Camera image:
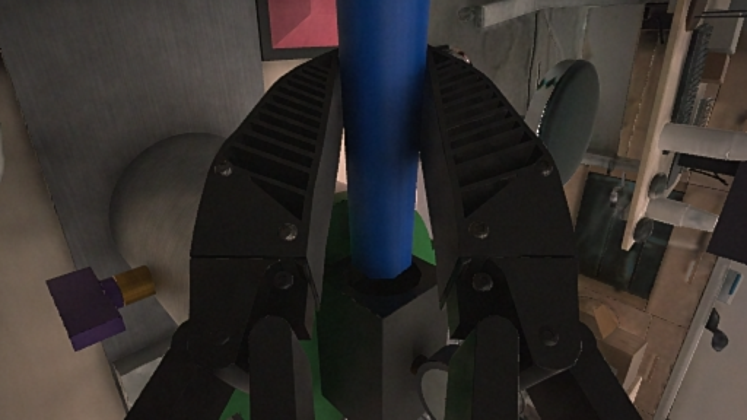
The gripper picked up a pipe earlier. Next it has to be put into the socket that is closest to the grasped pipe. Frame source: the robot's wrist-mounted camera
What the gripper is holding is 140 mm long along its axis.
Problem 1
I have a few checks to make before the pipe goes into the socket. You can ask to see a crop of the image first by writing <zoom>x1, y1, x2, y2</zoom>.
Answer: <zoom>230, 20, 530, 320</zoom>
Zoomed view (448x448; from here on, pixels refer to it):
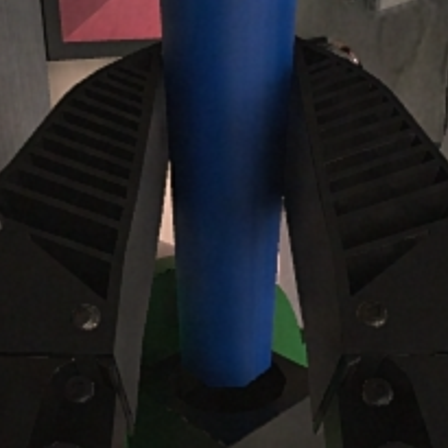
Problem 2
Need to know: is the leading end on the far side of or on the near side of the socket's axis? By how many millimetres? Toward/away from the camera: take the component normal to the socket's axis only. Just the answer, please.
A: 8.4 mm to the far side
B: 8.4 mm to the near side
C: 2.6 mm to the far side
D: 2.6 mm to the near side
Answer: C
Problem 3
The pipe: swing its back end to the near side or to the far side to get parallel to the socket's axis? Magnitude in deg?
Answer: Far side, 15 degrees
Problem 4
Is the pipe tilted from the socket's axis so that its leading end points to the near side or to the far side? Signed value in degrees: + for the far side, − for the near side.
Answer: 15
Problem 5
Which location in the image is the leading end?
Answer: (225, 356)
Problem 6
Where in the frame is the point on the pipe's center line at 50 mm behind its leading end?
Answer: (226, 184)
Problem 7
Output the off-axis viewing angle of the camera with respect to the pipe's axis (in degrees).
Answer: 44 degrees
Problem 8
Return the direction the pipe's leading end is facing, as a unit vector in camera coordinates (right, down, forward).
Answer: [0.01, 0.77, 0.63]
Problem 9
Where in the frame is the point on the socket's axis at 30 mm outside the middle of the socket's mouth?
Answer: (229, 270)
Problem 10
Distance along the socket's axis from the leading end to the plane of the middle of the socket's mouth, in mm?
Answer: 5.0 mm
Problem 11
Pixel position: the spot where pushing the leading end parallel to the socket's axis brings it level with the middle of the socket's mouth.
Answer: (225, 373)
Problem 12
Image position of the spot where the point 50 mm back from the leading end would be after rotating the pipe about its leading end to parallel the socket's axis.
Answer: (228, 161)
